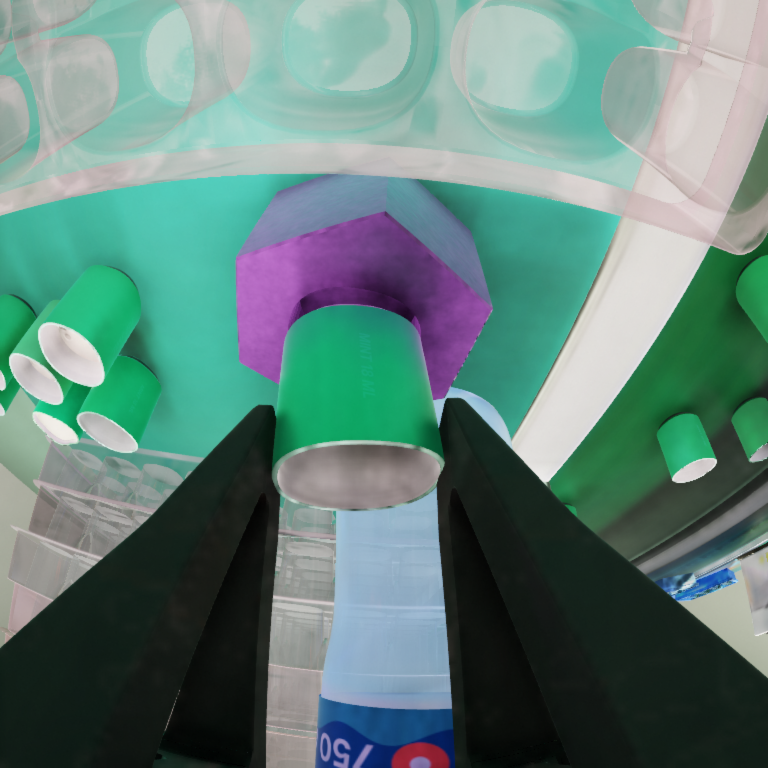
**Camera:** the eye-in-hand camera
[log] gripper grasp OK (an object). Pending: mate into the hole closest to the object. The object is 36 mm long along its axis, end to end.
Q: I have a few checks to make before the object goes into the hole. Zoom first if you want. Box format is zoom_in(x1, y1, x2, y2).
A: zoom_in(170, 180, 520, 530)
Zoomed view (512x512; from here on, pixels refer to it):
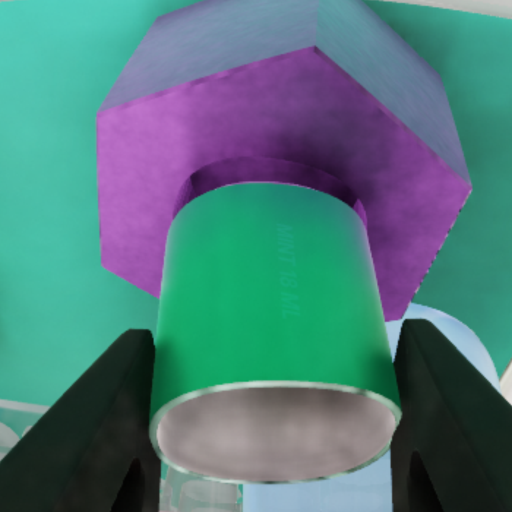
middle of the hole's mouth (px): (268, 230)
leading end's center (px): (265, 235)
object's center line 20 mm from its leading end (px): (270, 338)
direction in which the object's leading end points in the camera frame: [-0.08, -0.77, 0.63]
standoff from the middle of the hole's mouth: 2.7 mm
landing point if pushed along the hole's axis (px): (267, 223)
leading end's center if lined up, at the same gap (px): (266, 242)
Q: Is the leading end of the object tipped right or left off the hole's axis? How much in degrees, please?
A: left, 7 degrees
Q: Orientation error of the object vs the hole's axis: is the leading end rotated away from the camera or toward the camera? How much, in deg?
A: 0 degrees
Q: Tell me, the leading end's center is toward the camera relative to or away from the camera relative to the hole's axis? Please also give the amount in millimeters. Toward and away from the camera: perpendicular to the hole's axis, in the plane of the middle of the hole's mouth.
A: toward, 1.6 mm
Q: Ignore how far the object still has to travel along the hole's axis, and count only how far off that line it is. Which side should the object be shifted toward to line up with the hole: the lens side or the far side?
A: the far side
